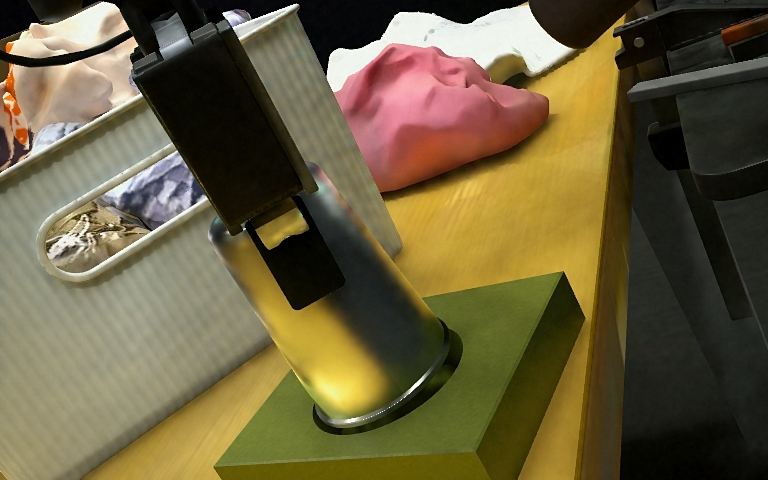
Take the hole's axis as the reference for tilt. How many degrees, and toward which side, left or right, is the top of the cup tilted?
5 degrees, left
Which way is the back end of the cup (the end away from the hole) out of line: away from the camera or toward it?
Toward it
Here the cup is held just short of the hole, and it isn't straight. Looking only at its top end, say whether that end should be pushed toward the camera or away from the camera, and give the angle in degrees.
Away from the camera, 2°
